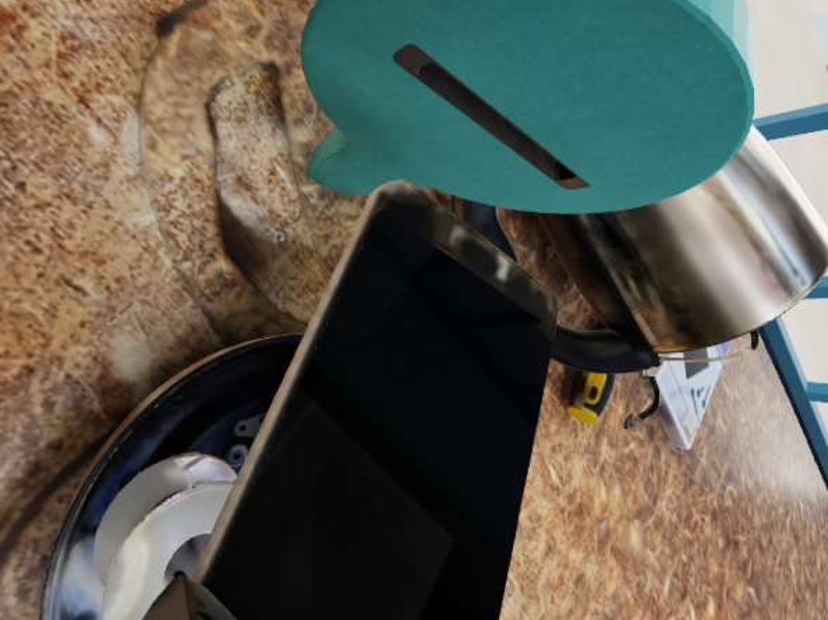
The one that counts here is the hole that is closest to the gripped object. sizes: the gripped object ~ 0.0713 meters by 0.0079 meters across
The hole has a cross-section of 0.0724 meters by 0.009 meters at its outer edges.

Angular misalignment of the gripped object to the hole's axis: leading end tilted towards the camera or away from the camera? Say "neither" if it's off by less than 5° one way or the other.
Away

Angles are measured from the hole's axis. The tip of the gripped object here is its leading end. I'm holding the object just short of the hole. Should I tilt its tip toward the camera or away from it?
Toward the camera.

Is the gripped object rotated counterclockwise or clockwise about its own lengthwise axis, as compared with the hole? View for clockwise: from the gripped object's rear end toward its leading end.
Counterclockwise

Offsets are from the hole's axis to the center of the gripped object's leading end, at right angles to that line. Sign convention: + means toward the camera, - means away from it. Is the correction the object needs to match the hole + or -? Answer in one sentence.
The correction is -.

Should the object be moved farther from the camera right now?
Yes

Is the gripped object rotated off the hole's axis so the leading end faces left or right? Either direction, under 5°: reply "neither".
neither

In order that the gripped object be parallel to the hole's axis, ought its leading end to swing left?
Yes

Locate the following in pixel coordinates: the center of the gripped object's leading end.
[480, 241]

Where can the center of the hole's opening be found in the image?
[504, 130]

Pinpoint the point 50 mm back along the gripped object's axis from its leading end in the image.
[424, 420]

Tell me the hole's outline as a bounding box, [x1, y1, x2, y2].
[417, 62, 573, 180]

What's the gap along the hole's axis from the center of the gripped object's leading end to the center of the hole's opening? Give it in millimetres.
40.5 mm

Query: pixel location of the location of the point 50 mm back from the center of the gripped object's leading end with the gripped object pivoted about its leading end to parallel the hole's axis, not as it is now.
[438, 425]

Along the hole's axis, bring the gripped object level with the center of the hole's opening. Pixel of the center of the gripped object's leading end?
[507, 122]

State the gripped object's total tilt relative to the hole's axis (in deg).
11°
